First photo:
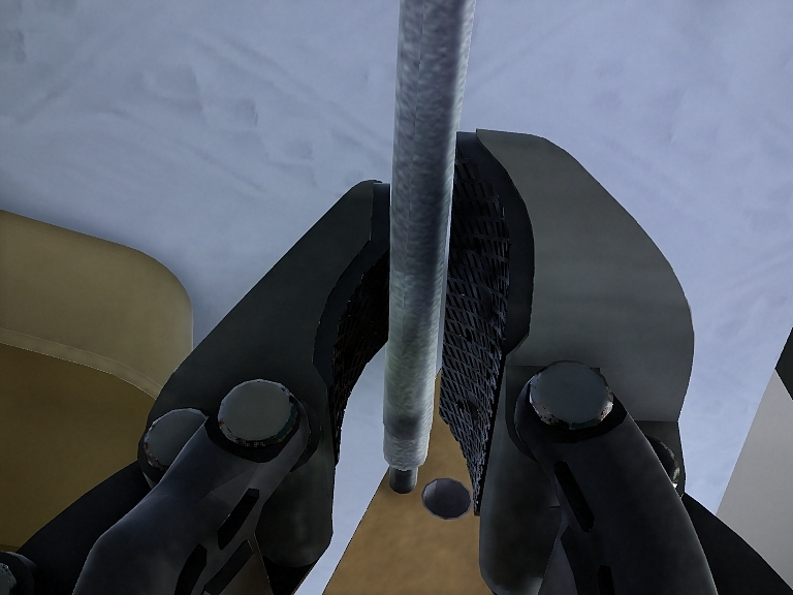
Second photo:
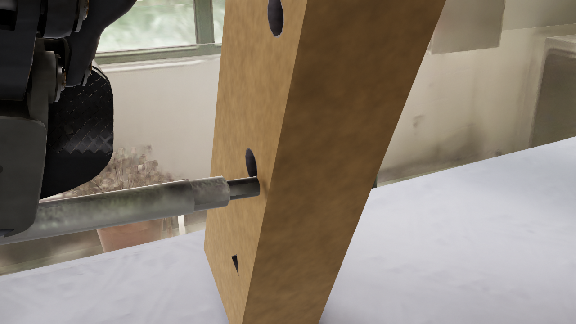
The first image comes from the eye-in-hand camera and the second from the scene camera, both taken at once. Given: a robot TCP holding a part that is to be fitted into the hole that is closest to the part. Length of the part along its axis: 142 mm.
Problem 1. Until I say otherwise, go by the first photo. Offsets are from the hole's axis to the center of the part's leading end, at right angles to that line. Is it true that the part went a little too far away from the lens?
Yes

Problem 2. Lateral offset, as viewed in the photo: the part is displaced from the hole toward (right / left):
Left

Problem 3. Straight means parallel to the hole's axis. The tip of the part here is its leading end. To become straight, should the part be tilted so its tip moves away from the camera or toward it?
It should be tilted so its tip moves toward the camera.
